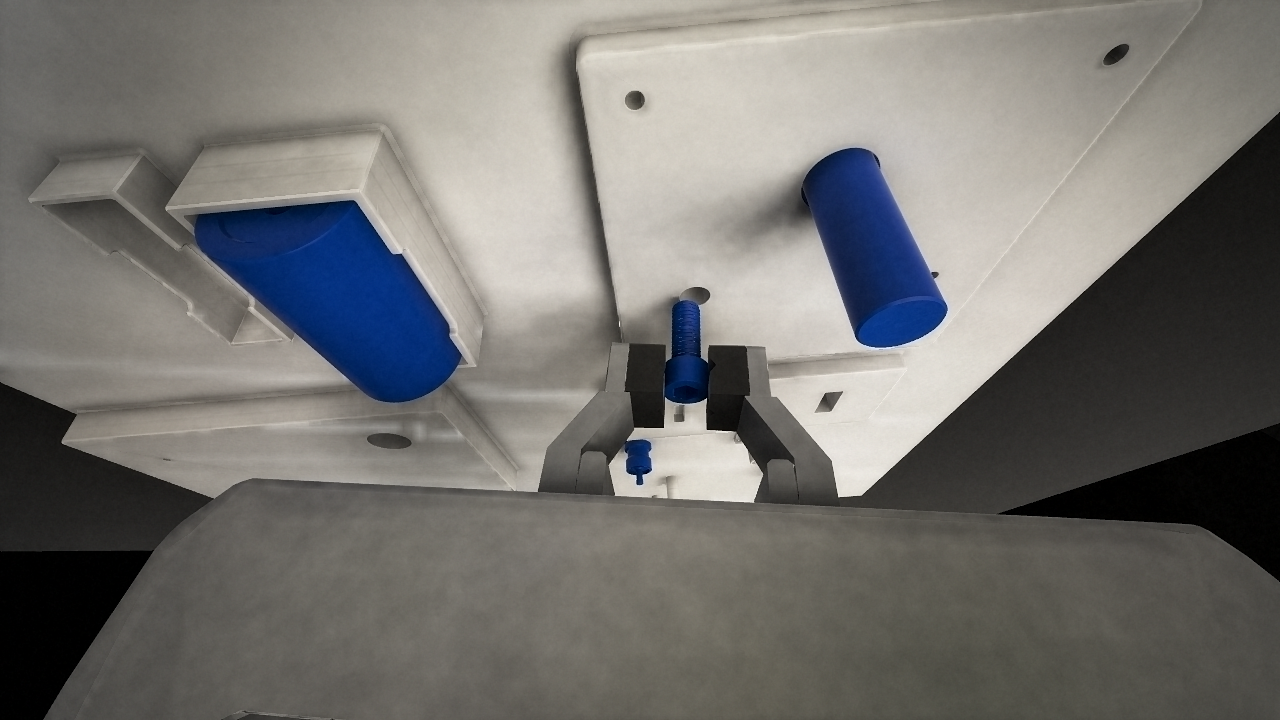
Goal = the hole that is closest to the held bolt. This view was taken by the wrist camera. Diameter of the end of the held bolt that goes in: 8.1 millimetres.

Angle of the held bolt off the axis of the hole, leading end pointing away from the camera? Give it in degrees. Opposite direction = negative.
+2

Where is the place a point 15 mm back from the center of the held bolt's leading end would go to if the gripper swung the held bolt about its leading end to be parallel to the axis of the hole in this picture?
(691, 352)

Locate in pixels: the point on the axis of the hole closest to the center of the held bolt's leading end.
(696, 306)

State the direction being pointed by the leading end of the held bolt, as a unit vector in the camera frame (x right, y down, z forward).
[0.05, -0.84, 0.54]

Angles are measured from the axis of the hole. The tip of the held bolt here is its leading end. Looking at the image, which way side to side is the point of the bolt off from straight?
Right

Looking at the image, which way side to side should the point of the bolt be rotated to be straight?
Left

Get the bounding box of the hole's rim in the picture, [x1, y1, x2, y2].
[679, 287, 709, 306]

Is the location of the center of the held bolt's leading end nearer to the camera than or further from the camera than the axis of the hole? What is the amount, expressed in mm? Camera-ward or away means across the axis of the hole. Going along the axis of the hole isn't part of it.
0.3 mm further

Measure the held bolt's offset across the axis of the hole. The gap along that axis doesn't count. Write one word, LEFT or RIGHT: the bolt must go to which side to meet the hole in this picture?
RIGHT

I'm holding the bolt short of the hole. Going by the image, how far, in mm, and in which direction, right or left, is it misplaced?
3.0 mm, left

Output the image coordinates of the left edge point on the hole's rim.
(679, 299)

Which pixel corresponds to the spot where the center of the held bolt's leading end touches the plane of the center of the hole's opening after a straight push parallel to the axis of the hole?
(684, 299)

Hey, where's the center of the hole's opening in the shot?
(694, 297)

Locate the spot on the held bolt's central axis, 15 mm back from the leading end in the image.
(686, 351)

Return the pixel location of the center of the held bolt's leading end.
(686, 309)
